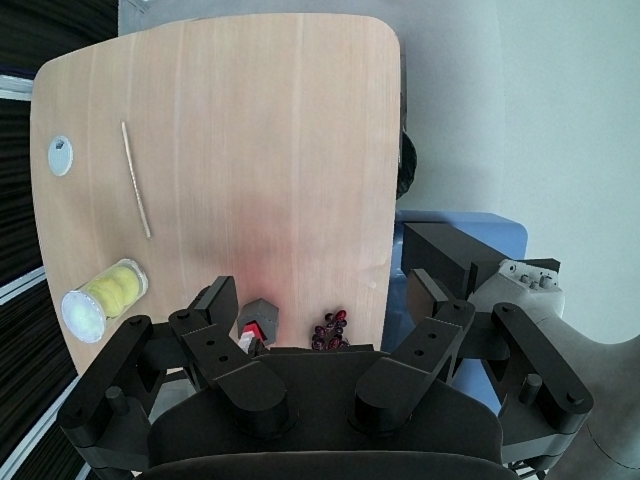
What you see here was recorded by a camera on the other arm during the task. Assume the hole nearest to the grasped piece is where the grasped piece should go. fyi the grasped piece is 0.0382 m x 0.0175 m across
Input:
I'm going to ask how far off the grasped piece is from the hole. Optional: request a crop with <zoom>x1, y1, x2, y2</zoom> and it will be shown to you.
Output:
<zoom>210, 280, 310, 380</zoom>
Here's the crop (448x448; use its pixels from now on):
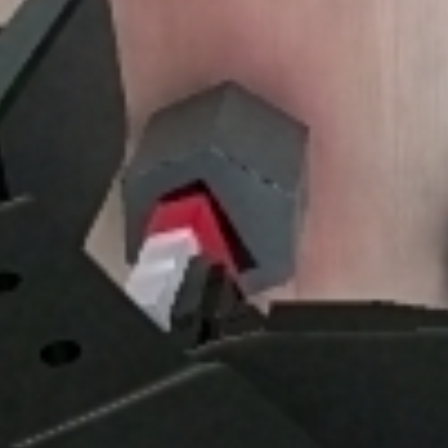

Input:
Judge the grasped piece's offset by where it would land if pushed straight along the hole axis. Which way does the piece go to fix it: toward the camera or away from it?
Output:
Away from the camera, 2.9 mm.

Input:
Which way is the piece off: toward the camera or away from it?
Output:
Toward the camera, 2.9 mm.

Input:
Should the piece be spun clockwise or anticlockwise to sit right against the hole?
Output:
anticlockwise
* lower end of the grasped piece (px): [202, 248]
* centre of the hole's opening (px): [208, 232]
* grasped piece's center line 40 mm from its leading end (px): [176, 310]
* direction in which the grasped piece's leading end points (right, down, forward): [0.00, -0.20, 0.98]

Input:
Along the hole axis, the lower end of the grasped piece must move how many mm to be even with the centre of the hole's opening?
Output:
Can't tell exactly at this size: roughly 0 to 22 mm. A closer look would help.
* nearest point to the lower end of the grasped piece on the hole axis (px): [201, 255]
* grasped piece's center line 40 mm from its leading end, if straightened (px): [181, 317]
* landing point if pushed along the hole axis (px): [209, 224]
